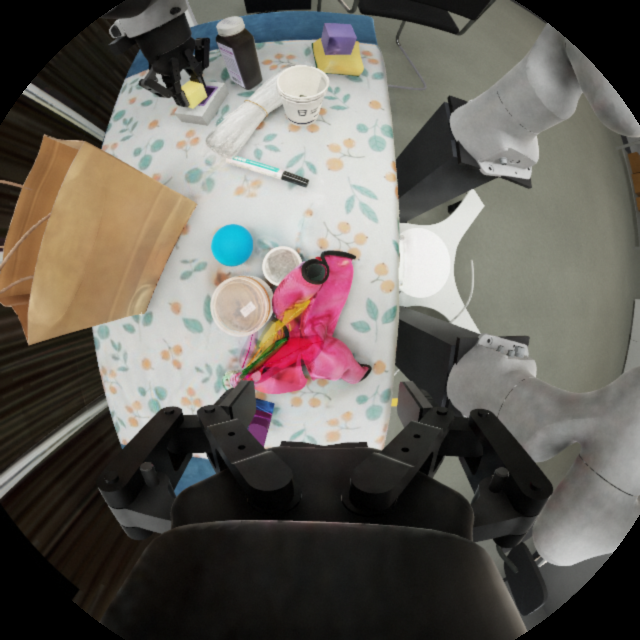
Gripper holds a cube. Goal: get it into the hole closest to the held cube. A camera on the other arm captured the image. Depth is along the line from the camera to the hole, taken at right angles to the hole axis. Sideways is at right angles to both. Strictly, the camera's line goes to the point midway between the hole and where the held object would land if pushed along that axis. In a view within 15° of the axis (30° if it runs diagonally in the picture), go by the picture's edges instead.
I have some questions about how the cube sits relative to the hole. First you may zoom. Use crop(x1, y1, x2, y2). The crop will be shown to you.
crop(140, 50, 240, 150)
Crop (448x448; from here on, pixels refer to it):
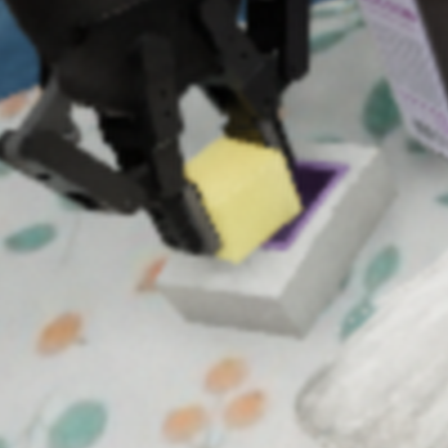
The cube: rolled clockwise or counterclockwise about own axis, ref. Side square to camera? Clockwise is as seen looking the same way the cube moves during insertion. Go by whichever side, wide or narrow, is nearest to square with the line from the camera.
Counterclockwise
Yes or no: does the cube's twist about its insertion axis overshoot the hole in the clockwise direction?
Yes
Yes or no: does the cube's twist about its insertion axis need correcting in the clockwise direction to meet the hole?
No
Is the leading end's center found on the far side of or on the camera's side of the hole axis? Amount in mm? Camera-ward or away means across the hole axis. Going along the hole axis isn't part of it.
Unclear from this view: somewhere between 18.0 mm to the camera's side and 5.0 mm to the camera's side. A closer look or another angle would help.
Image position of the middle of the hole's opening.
[271, 201]
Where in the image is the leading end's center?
[238, 227]
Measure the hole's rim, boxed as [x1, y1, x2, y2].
[206, 163, 338, 243]
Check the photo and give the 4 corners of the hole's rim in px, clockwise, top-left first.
[255, 163], [338, 170], [288, 243], [206, 234]
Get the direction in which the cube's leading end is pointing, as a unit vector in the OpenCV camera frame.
[-0.14, 0.00, 0.99]
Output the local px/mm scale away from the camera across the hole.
1.5
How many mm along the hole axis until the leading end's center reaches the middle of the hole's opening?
Hard to tell from this far: roughly 0 to 29 mm. A closer look would help.
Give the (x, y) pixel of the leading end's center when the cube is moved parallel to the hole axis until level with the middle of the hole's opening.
[242, 232]
